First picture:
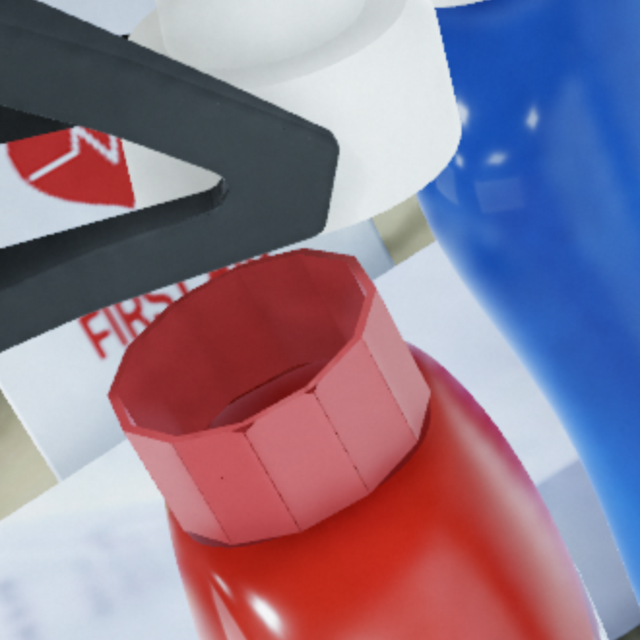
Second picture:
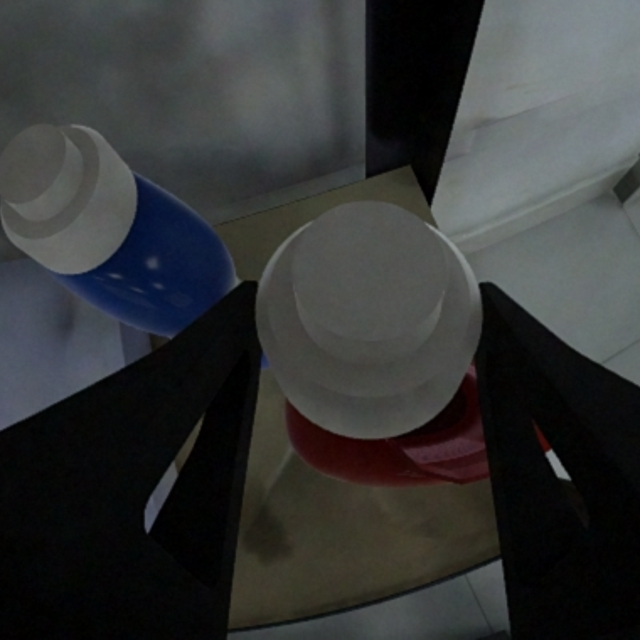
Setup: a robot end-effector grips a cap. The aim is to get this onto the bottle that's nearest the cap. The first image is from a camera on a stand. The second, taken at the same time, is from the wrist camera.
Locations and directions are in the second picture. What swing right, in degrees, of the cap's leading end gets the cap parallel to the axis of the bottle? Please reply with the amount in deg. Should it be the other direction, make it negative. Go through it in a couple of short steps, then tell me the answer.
Leading end at [368, 337]
30 mm back along its center line: [367, 274]
If it were straight, that would be at [368, 310]
The difference has a component of 1.5 px left
At about 5.96 px/mm, that's 1.5 / 5.96 = 0.3 mm
Its rear end leans asin(0.3 / 30) = 1° that way, so its leading end points right
Final answer: -1
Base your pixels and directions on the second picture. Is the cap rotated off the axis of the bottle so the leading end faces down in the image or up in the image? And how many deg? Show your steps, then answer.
Leading end at [368, 337]
30 mm back along its center line: [367, 274]
If it were straight, that would be at [368, 310]
The difference has a component of 37.0 px up in the image
At about 5.64 px/mm, that's 37.0 / 5.64 = 6.6 mm
Its rear end leans asin(6.6 / 30) = 13° that way, so its leading end points down in the image
Final answer: 13 degrees down
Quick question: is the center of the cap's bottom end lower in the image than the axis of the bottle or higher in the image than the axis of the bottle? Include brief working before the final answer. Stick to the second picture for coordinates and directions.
Leading end at [368, 337], bottle at [465, 403]
Gap along the axis ≈ 10.2 mm
Pushed straight on, it lands at [368, 343]
Its miss has a component of 62.4 px up in the image
Scale that way ≈ 4.0 px/mm
Offset = 62.4 / 4.0 = 15.6 mm
Final answer: Higher
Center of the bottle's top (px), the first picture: [239, 342]
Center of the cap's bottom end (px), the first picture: [296, 159]
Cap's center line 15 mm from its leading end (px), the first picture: [274, 67]
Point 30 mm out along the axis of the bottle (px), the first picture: [144, 173]
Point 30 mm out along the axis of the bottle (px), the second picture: [496, 399]
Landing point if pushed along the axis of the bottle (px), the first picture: [325, 214]
